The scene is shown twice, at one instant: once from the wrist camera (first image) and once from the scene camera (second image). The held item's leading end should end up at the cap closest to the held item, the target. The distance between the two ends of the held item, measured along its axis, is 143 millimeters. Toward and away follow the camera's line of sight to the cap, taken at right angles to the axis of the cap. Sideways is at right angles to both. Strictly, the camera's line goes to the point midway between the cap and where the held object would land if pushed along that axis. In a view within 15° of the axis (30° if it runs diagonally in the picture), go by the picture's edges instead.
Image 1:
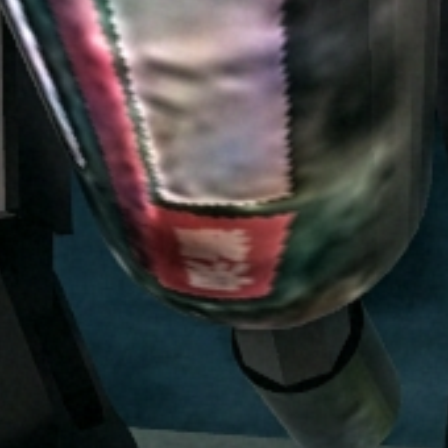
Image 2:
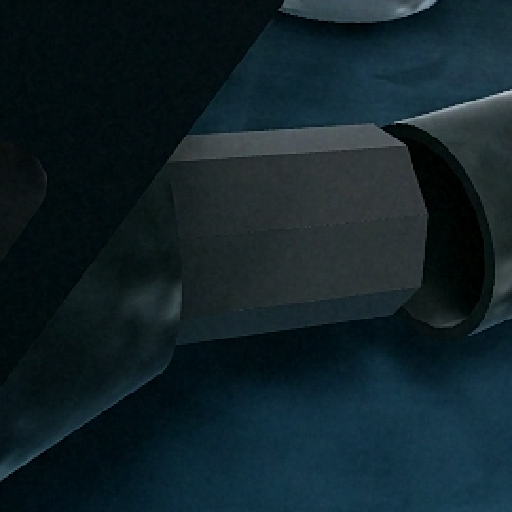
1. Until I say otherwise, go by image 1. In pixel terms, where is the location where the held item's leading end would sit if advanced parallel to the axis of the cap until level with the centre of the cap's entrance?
x=299, y=340

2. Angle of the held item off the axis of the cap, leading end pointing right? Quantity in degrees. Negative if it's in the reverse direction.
-10

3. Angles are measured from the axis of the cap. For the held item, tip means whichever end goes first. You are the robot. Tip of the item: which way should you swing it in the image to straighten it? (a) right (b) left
a

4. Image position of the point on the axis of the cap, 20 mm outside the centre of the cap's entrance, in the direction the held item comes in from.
x=262, y=271

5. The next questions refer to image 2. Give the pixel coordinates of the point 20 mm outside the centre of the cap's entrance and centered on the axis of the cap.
x=280, y=281

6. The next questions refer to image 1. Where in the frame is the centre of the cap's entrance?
x=295, y=324

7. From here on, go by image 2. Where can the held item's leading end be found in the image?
x=383, y=219

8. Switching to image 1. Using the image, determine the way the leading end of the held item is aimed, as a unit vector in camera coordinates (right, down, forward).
[0.11, 0.71, 0.69]

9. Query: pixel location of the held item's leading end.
x=291, y=326

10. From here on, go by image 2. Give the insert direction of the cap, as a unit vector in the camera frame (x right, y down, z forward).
[0.75, -0.25, 0.61]

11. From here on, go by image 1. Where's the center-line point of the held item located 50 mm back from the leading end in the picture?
x=263, y=175

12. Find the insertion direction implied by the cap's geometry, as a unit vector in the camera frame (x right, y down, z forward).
[0.34, 0.71, 0.61]

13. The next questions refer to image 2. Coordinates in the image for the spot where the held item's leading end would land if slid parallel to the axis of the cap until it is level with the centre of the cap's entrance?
x=419, y=207

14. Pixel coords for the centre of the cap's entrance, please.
x=419, y=233

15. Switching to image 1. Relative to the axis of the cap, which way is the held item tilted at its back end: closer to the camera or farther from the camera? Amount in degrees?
Closer, 9°

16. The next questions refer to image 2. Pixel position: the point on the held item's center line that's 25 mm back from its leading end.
x=176, y=240

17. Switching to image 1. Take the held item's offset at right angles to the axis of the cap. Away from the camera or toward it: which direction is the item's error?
Toward the camera.

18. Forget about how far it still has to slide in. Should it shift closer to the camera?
No

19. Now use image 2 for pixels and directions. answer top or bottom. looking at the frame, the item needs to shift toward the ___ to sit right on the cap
bottom
